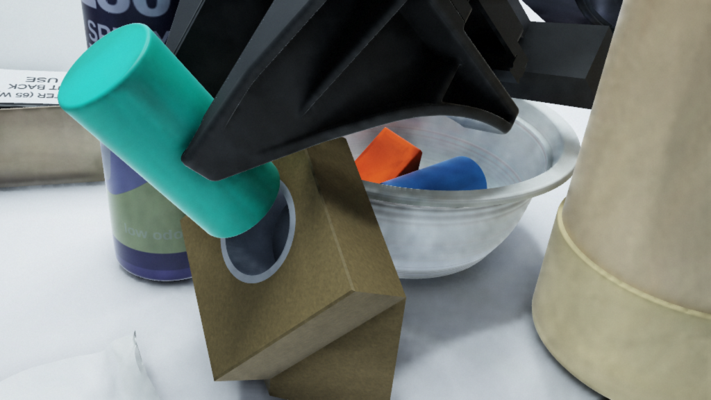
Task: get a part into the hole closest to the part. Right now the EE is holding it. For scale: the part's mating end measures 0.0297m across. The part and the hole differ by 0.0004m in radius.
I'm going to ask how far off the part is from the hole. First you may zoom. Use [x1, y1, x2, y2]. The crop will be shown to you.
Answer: [0, 0, 350, 350]
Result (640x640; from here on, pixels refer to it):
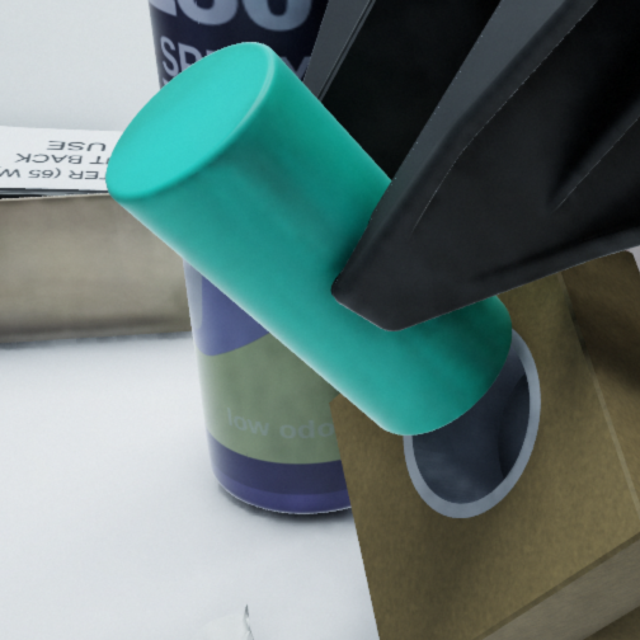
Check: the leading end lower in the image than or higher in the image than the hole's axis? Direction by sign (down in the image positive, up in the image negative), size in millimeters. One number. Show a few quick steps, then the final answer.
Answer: Leading end at (441, 363), hole at (468, 416)
Gap along the axis ≈ 7.5 mm
Pushed straight in, it lands at (474, 371)
Its miss has a component of 45.4 px up in the image
Scale that way ≈ 5.7 px/mm
Offset = 45.4 / 5.7 = 8.0 mm
Answer: -8.0
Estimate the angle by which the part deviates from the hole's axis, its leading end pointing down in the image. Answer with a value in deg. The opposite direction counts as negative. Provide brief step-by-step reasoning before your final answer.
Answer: Leading end at (441, 363)
50 mm back along its center line: (237, 165)
If it were straight, that would be at (166, 297)
The difference has a component of 145.9 px up in the image
At about 7.09 px/mm, that's 145.9 / 7.09 = 20.6 mm
Its rear end leans asin(20.6 / 50) = 24° that way, so its leading end points down in the image
Answer: 24
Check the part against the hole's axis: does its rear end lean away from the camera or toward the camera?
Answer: toward
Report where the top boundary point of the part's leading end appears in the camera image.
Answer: (484, 294)
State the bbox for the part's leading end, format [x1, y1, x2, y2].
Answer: [371, 294, 514, 437]
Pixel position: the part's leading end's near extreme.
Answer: (500, 377)
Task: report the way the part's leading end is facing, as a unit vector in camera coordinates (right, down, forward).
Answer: [0.45, 0.56, 0.69]
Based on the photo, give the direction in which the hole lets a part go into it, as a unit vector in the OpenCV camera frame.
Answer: [0.63, 0.18, 0.75]
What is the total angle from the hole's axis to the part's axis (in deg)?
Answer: 24
